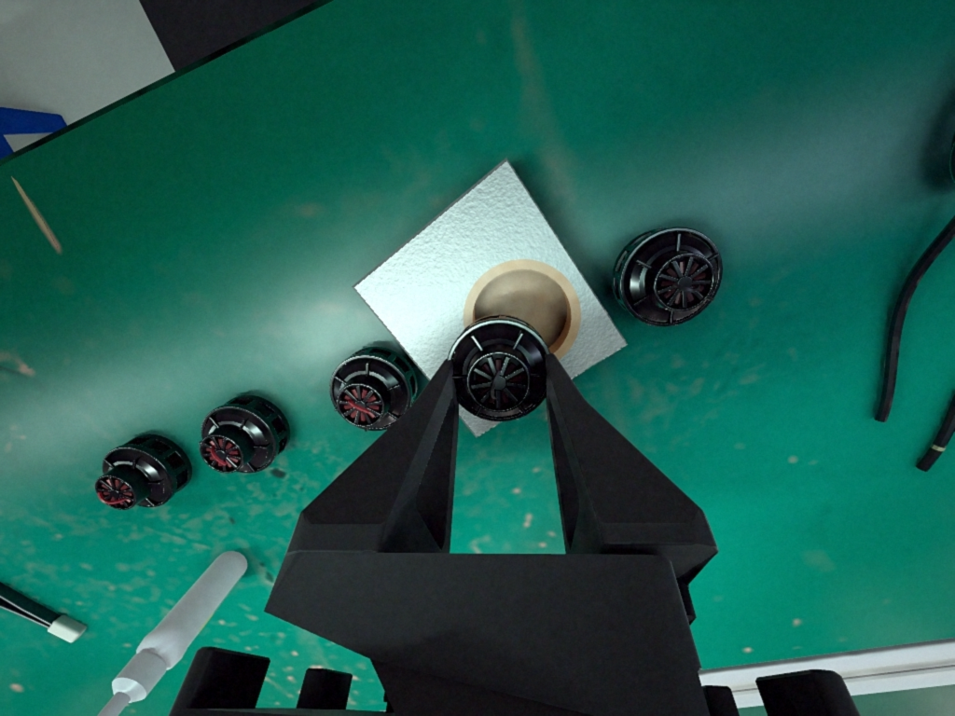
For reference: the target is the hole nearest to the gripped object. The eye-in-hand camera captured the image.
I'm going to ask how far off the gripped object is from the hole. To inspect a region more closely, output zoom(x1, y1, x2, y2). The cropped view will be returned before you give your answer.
zoom(390, 190, 700, 500)
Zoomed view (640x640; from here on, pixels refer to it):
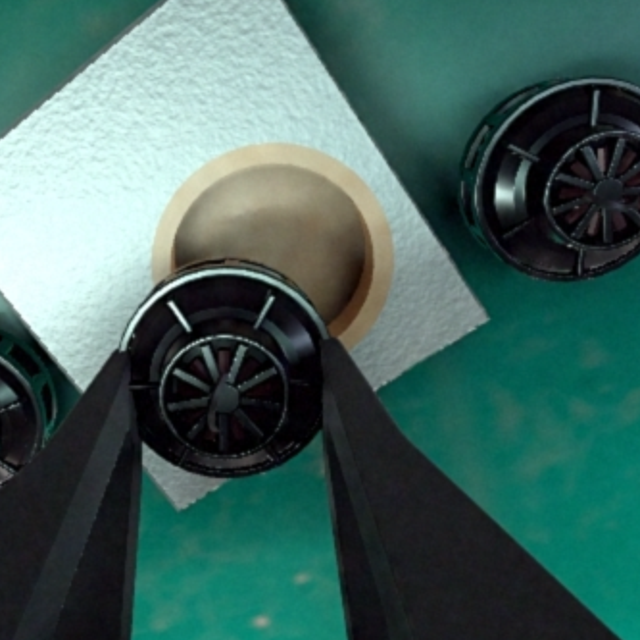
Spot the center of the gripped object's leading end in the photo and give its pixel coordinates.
[226, 355]
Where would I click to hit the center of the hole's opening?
[271, 267]
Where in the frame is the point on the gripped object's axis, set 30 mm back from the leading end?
[223, 406]
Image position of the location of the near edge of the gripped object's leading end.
[221, 256]
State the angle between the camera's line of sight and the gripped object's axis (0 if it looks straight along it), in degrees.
15°
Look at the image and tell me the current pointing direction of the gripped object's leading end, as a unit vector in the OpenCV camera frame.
[0.07, -0.25, 0.96]
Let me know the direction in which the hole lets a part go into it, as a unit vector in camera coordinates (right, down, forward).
[0.07, -0.33, 0.94]
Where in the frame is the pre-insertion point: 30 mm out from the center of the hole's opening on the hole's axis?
[278, 311]
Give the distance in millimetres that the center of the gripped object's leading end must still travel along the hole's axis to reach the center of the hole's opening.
Can't tell exactly when looking along the axis: about 0 to 11 mm. A look from the side would settle it.
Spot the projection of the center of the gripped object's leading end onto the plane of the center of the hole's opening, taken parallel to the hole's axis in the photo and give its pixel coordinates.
[227, 345]
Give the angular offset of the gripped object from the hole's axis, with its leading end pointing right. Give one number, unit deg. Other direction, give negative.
0
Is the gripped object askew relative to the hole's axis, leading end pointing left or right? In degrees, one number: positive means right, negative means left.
0
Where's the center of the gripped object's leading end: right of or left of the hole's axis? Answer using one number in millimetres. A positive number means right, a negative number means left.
-9.3
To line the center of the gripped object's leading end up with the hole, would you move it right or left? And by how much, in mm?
Right, 9.3 mm
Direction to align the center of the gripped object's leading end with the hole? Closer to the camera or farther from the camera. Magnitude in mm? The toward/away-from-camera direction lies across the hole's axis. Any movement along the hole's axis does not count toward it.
Closer, 15.5 mm
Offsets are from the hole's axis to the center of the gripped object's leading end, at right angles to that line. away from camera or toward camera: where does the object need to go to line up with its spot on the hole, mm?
toward camera, 15.5 mm
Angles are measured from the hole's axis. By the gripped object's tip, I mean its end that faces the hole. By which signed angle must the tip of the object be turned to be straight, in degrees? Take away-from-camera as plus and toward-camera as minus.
-4°
